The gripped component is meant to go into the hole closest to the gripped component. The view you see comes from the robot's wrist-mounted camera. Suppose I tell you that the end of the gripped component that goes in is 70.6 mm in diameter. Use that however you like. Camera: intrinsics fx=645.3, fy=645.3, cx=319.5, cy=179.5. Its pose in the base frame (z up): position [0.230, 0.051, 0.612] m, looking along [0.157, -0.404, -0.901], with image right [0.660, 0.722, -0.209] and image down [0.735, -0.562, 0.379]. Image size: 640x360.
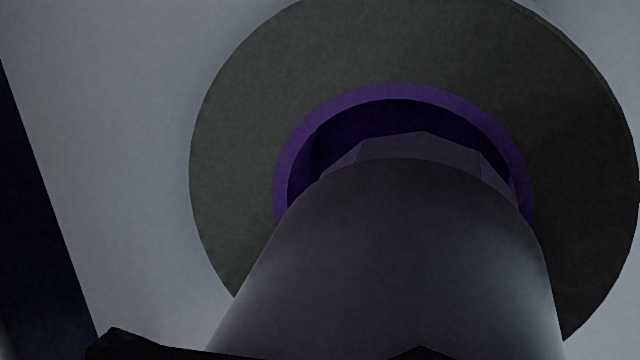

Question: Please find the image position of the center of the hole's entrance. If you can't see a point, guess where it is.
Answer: (397, 208)

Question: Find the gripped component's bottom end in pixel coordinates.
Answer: (411, 232)

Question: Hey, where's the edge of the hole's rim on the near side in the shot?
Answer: (419, 99)

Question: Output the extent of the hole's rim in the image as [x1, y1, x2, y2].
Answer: [286, 99, 515, 304]

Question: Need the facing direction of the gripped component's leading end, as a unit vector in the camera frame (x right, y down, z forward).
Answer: [0.21, -0.38, 0.90]

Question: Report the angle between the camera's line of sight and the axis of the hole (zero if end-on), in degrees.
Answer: 26

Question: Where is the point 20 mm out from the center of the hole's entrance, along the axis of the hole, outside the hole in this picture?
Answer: (390, 237)

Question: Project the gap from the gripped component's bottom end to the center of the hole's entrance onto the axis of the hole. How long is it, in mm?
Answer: 14 mm

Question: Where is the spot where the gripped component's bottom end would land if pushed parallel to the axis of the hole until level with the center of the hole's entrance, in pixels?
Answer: (415, 211)

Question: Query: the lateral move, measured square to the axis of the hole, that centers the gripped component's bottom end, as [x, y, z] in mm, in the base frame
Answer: [-4.3, -3.7, 0.0]

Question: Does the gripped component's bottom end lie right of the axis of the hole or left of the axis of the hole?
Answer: right

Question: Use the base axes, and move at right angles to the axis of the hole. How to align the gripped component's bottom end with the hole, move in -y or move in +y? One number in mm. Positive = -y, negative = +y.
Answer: 4

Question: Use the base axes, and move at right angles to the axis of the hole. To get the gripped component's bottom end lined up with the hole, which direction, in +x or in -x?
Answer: -x

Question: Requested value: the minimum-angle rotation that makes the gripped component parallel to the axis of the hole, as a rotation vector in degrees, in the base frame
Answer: [0, 0, 0]

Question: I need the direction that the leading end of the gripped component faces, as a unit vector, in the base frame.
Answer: [0.00, 0.00, -1.00]
